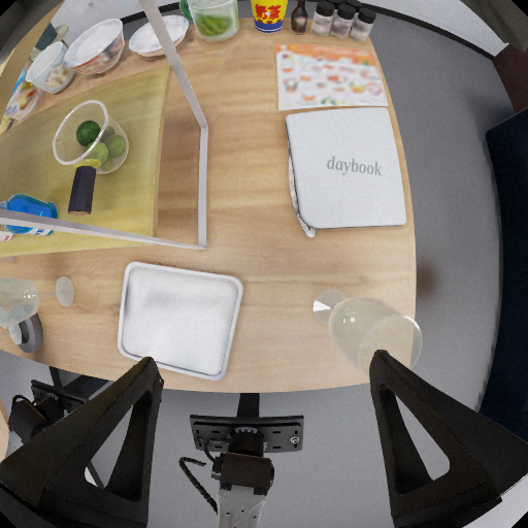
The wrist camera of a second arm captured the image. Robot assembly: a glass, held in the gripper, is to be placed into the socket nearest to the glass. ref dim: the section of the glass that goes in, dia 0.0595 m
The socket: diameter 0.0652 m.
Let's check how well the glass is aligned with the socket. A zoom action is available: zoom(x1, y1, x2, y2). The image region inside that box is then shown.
zoom(0, 280, 110, 390)
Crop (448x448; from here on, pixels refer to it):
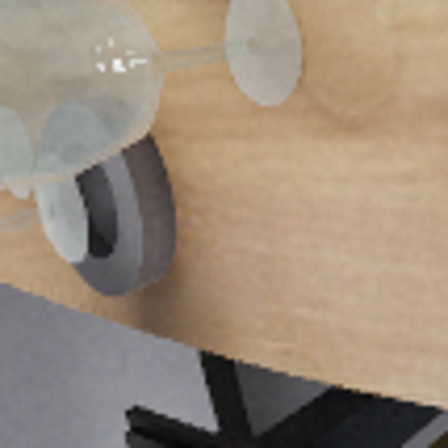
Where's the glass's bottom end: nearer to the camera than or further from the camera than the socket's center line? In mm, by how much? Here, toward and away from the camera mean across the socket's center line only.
Hard to tell from this view: somewhere between 16.0 mm nearer and 6.0 mm further. I'd look again from closer, or from another side.
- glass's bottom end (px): [60, 208]
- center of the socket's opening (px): [86, 201]
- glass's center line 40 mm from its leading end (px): [6, 224]
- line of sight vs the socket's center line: 58.1 degrees
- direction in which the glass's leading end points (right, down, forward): [0.02, -0.02, 1.00]
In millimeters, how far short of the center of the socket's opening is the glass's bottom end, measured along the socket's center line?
Unclear from this far: roughly 0 to 54 mm. A closer look would help.
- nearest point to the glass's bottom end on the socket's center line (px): [55, 210]
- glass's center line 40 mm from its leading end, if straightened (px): [6, 224]
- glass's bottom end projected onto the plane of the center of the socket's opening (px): [91, 199]
